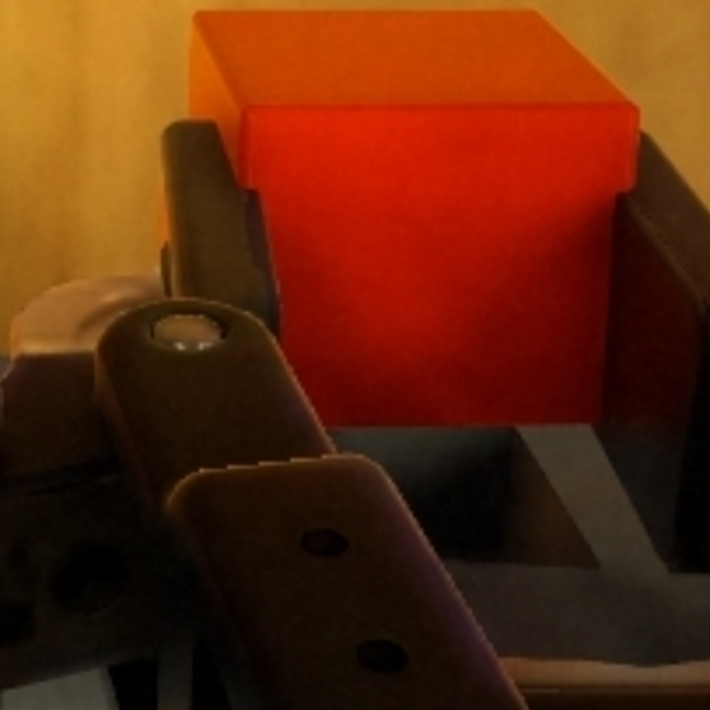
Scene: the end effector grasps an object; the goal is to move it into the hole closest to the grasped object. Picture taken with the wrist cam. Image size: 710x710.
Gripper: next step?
Tilt the object's rear end 3 deg right and 6 deg farther from the camera, pivoting on its leading end. Move the object 7.5 mm farther from the camera. Then push it straight in.
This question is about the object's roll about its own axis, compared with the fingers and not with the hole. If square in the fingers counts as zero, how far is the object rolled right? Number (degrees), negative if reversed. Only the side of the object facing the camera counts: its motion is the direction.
2
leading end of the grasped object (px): (384, 349)
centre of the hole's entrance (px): (373, 479)
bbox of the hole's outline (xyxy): [175, 403, 611, 570]
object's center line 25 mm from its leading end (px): (399, 86)
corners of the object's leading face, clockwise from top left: (183, 282), (518, 278), (624, 428), (223, 434)
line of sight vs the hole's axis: 69 deg
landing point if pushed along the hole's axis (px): (367, 508)
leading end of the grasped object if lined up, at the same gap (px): (390, 326)
